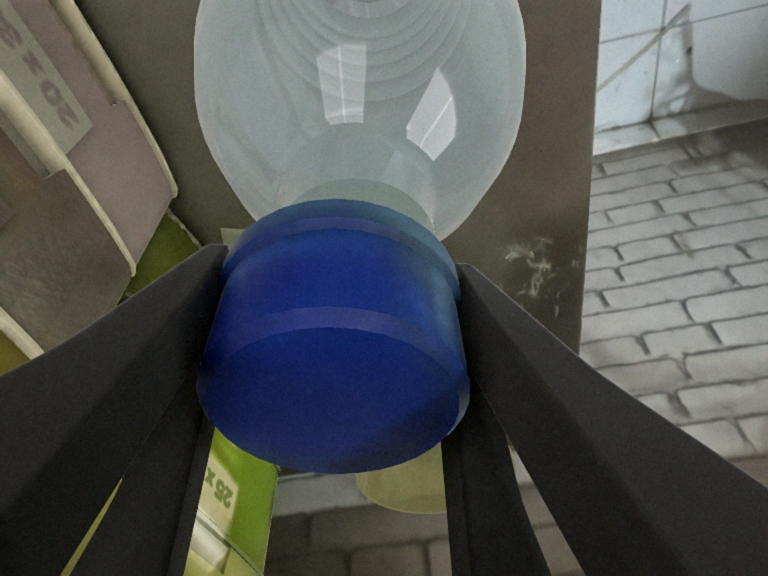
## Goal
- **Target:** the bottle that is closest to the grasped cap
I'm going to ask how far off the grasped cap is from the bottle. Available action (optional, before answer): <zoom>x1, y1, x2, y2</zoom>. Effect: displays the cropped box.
<zoom>200, 40, 600, 440</zoom>
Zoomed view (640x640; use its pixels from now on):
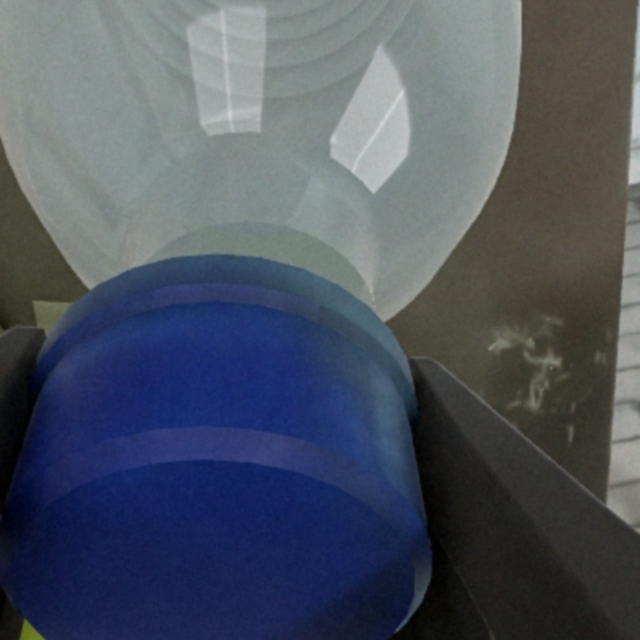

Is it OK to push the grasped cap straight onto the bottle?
No. Move the grasped cap 0.002 m right. Then slide it straight on.

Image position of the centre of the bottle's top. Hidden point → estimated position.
[250, 334]

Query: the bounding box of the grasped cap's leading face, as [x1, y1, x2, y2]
[35, 254, 414, 531]

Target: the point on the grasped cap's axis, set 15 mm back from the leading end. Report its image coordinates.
[218, 543]

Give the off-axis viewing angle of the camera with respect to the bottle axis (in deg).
37.6

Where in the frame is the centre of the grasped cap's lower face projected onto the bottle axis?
[248, 401]

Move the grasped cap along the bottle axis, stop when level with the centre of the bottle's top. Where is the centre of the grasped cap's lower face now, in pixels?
[230, 346]
